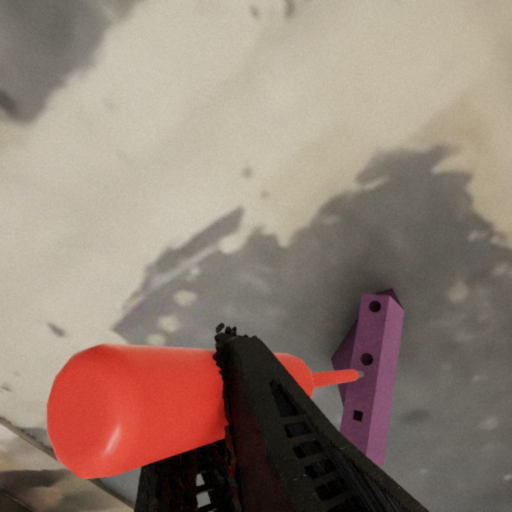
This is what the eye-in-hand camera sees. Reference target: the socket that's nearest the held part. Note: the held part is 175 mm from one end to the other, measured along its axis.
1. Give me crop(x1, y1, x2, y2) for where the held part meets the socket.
crop(320, 320, 420, 420)
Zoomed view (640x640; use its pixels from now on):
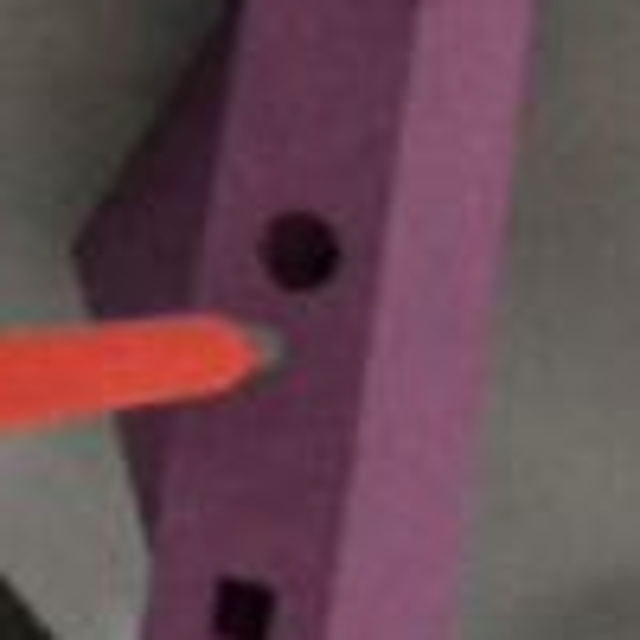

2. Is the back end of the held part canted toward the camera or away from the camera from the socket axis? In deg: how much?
5 degrees toward

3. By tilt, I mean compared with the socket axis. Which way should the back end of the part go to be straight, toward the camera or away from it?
Away from the camera, by 5°.
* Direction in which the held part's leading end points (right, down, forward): [0.50, 0.19, 0.84]
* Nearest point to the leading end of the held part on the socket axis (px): [236, 218]
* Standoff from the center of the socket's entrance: 16.7 mm
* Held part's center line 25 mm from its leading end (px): [165, 358]
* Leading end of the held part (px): [264, 345]
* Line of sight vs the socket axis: 20 degrees
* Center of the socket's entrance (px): [298, 251]

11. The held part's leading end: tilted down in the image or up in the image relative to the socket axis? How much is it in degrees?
8 degrees up

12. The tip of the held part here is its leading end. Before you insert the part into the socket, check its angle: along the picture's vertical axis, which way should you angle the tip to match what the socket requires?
Down

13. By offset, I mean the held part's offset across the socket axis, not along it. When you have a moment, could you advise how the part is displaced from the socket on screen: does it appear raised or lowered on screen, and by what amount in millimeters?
Lowered, 8.5 mm

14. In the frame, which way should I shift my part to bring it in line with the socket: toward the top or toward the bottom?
top
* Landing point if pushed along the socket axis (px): [326, 371]

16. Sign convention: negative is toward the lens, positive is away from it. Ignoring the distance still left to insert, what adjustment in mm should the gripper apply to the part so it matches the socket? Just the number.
6.3
